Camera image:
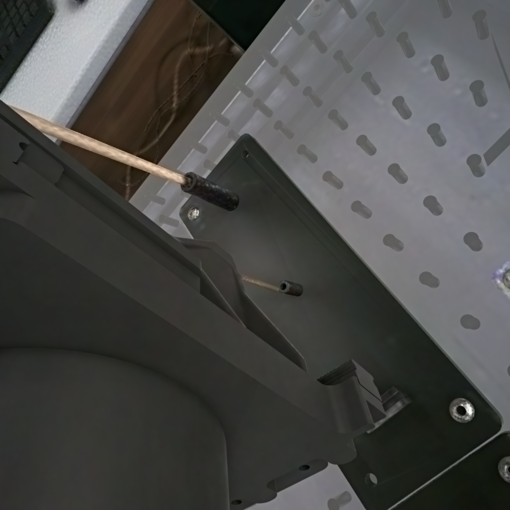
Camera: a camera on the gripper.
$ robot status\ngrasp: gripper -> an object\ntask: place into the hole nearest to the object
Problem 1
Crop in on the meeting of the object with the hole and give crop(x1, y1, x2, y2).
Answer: crop(210, 250, 310, 350)
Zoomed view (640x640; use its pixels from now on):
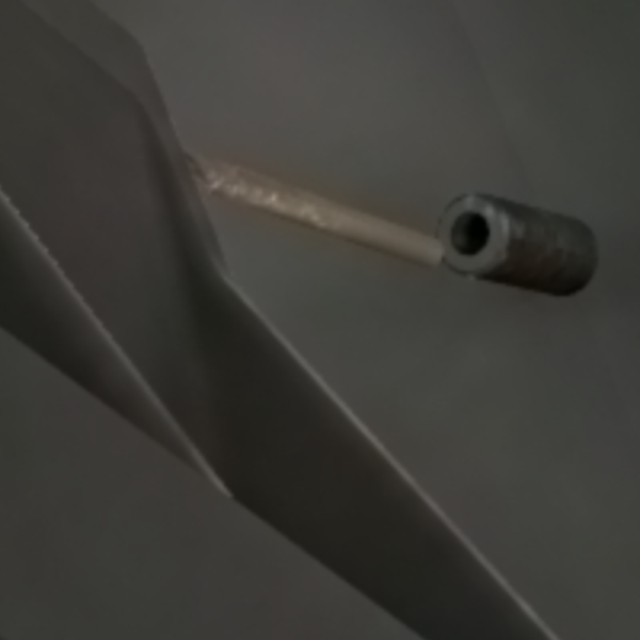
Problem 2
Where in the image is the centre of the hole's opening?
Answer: (470, 233)
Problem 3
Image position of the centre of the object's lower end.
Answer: (431, 253)
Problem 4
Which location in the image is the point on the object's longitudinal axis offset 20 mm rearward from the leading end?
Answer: (290, 203)
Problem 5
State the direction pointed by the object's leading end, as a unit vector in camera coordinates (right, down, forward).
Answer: [0.52, 0.24, 0.82]
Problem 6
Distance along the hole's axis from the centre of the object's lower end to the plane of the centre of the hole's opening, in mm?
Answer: 5.4 mm
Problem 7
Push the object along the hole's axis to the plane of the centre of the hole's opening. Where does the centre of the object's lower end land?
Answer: (468, 261)
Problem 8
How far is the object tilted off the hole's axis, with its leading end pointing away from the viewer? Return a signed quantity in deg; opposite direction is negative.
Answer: +2
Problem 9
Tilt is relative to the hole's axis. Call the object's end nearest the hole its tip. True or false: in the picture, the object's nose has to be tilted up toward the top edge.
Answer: True
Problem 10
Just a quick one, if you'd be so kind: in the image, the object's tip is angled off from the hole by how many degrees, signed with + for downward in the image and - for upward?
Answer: +3°
